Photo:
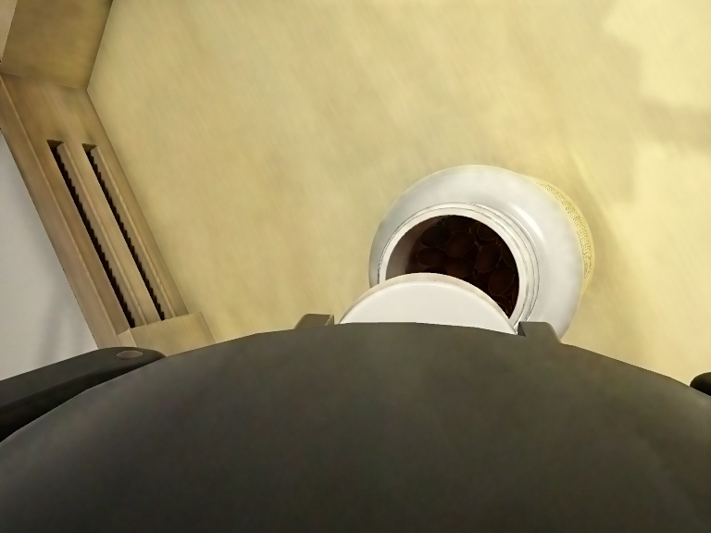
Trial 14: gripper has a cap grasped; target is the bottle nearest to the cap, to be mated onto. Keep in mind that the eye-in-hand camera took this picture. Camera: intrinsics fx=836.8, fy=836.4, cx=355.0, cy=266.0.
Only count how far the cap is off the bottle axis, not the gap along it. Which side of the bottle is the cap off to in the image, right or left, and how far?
Left, 0.6 mm
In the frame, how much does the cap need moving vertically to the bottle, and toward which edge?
15.9 mm, toward the top edge
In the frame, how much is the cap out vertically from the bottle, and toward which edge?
15.9 mm, toward the bottom edge
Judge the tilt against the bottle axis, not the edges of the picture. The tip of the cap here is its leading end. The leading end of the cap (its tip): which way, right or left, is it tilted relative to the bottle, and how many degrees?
Left, 13°
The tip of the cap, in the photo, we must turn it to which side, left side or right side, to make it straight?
right
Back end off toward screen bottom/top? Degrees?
Toward screen bottom, 2°
